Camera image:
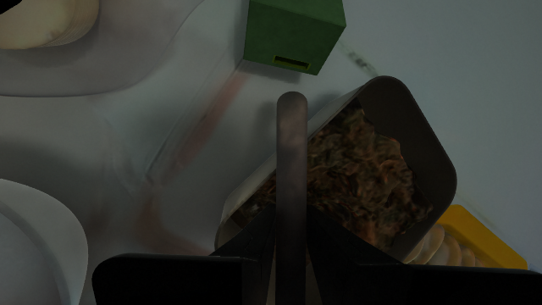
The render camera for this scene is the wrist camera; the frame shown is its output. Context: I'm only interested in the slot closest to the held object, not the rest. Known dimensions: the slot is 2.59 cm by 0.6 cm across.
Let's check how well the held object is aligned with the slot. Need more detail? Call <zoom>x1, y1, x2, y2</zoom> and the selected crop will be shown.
<zoom>220, 0, 430, 210</zoom>
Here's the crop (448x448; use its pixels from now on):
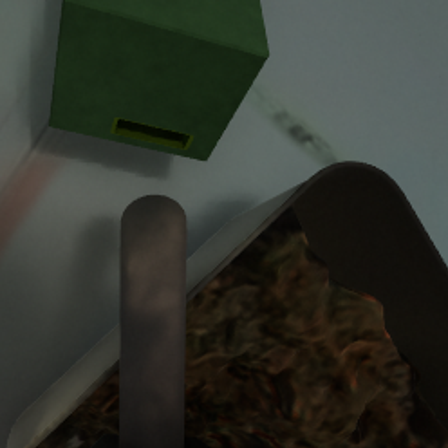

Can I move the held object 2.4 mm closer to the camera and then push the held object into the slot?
No. Roll the held object 19 deg clockwise, as seen from its back end. Then make that move, and push it straight in.
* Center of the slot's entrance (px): (152, 134)
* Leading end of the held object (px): (153, 195)
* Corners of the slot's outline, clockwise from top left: (118, 118), (190, 135), (183, 149), (114, 133)
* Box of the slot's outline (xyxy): [114, 118, 190, 149]
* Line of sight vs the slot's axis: 41 deg
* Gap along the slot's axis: 24.8 mm
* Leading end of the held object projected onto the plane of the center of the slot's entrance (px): (153, 140)
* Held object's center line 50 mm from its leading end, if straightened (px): (153, 336)
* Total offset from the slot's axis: 2.5 mm
